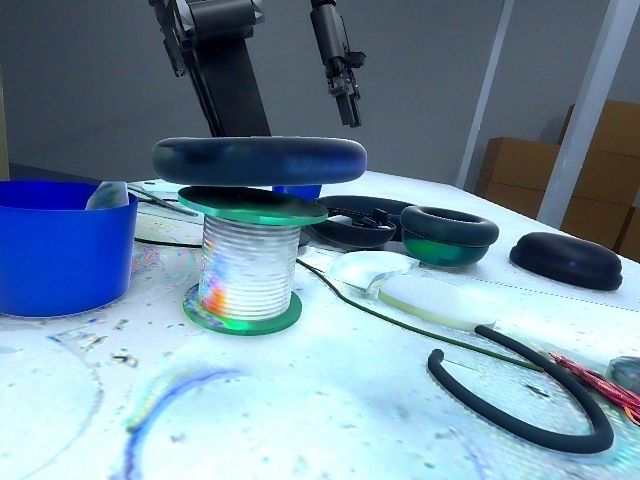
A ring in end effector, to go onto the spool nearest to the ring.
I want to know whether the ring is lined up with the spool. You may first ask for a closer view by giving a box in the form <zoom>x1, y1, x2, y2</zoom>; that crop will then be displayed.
<zoom>130, 40, 420, 330</zoom>
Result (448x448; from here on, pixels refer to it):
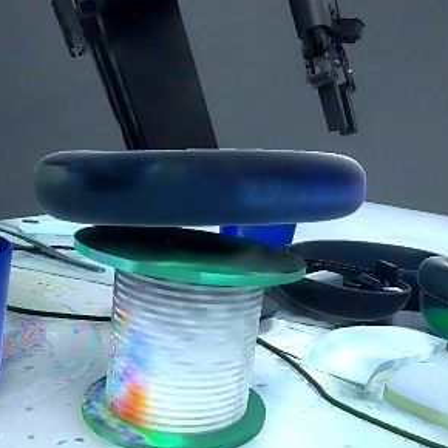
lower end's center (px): (208, 218)
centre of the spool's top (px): (195, 246)
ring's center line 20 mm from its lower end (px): (205, 154)
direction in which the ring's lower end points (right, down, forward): [0.00, 0.97, 0.23]
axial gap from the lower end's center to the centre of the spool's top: 1.0 cm
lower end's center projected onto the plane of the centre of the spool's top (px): (204, 247)
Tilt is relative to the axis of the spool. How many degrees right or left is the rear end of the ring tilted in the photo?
9° left.
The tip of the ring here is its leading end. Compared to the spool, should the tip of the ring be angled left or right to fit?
Left.
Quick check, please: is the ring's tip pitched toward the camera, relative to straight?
Yes
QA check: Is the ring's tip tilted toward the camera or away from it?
The tip is tilted 3° toward the camera.
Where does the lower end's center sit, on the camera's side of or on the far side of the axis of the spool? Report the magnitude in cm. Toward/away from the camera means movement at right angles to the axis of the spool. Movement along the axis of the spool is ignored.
Unclear from this view: somewhere between 0.3 cm to the camera's side and 0.9 cm to the far side. I'd look again from closer, or from another side.
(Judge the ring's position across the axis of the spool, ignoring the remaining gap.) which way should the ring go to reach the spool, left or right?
left
